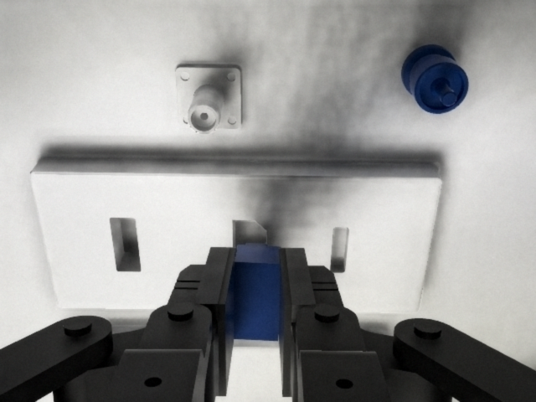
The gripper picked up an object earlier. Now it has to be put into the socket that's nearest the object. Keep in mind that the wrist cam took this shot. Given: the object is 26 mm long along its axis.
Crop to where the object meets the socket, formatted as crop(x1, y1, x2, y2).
crop(150, 180, 360, 390)
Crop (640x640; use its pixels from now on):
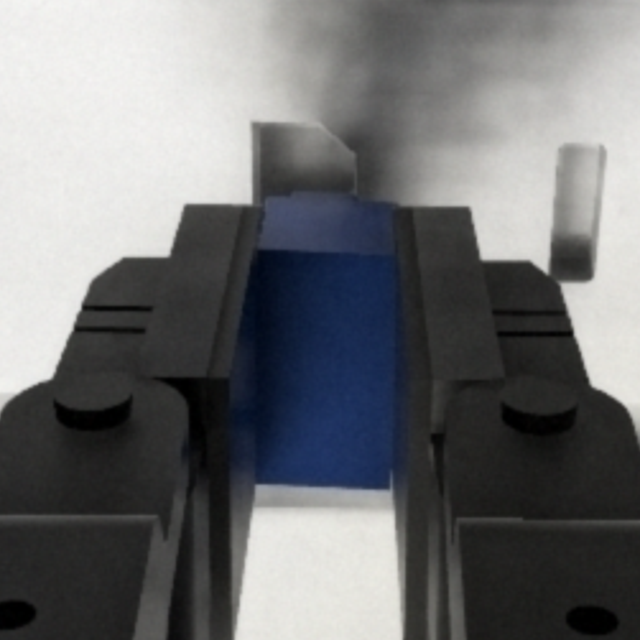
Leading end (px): (329, 273)
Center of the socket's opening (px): (304, 203)
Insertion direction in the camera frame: [0.01, -0.50, 0.87]
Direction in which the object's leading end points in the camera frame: [0.00, -0.20, 0.98]
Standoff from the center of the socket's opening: 4 mm
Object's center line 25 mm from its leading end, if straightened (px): (323, 448)
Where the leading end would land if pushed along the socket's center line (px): (330, 247)
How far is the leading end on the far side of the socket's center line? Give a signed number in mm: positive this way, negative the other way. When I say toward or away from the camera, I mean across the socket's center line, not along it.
5
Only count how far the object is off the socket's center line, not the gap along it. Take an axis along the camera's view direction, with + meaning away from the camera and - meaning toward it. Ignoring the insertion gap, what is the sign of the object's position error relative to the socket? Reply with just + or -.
+
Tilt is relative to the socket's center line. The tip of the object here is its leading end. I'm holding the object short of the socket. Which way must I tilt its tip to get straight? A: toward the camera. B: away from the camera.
A
